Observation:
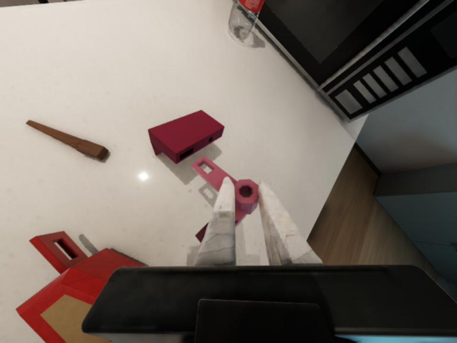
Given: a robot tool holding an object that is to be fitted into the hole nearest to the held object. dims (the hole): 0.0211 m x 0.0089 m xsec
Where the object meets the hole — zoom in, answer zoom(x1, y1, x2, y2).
zoom(140, 120, 240, 220)
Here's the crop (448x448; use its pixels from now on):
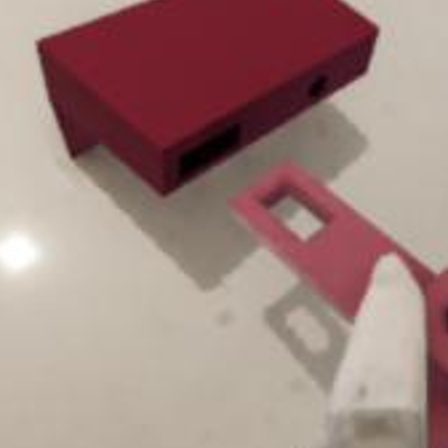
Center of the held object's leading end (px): (261, 188)
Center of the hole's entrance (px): (210, 150)
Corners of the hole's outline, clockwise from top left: (179, 156), (241, 121), (239, 144), (179, 179)
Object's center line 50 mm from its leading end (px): (396, 303)
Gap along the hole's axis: 18 mm
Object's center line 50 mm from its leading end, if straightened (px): (408, 310)

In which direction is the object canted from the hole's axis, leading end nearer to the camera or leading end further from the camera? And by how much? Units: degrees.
Further, 15°

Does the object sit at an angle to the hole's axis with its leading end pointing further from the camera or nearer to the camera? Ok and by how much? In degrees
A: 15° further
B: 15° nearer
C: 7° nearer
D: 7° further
A

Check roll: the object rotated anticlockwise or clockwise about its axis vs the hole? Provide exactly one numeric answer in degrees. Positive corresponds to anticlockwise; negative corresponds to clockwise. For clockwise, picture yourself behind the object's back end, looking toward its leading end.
14

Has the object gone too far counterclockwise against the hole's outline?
Yes

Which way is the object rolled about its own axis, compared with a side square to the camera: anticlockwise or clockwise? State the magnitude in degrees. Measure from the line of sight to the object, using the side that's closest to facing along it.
Clockwise, 19°
